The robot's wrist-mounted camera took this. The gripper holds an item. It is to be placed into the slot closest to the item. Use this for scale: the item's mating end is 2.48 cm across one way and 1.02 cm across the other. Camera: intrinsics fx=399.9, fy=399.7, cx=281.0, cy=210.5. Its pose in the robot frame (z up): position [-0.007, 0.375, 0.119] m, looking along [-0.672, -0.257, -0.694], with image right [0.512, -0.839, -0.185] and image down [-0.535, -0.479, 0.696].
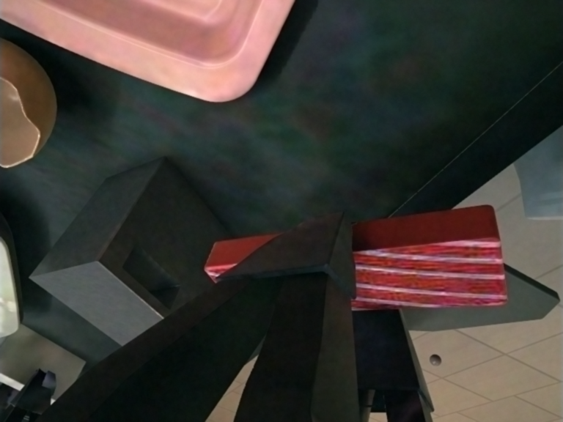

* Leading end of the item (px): (228, 279)
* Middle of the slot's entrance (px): (153, 277)
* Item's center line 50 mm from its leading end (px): (392, 265)
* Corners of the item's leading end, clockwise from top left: (213, 240), (251, 288), (242, 315), (201, 268)
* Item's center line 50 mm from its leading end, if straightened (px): (388, 251)
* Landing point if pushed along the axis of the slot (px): (149, 293)

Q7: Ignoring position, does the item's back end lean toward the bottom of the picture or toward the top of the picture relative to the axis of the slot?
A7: Down

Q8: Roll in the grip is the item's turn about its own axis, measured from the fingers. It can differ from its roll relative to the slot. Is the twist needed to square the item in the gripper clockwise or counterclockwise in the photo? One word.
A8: clockwise

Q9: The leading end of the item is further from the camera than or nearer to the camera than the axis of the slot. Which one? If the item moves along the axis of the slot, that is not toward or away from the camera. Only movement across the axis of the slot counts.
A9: Nearer

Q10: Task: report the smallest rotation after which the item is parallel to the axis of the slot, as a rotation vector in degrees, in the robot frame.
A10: [1, 2, 4]

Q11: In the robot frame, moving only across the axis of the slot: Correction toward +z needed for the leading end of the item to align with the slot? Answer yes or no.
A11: No

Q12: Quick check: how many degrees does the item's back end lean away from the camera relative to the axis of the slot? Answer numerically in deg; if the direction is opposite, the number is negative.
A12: 1

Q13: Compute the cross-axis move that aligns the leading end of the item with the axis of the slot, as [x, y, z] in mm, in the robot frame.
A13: [0.7, 1.1, -5.8]

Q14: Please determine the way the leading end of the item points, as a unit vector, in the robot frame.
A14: [-0.82, 0.56, -0.04]
